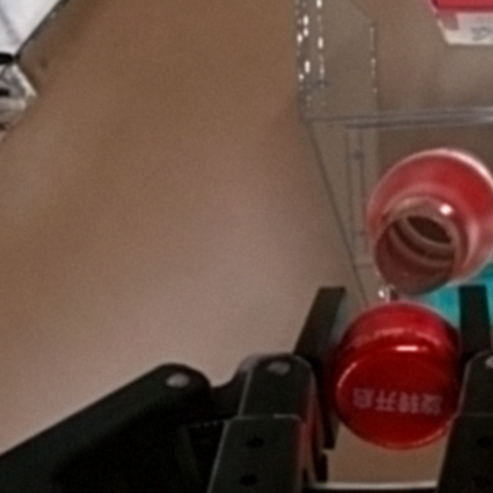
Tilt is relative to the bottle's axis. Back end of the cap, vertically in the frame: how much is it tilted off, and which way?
11°, down

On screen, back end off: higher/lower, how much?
Lower, 11°

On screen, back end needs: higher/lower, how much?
Higher, 11°

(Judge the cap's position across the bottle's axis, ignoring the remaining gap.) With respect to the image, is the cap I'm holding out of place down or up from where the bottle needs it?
down

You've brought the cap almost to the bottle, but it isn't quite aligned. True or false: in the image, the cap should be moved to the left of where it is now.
True

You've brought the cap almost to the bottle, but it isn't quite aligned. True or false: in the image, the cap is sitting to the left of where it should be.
False

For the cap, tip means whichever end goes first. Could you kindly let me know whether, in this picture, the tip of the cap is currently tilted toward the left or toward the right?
The tip is tilted toward the left.
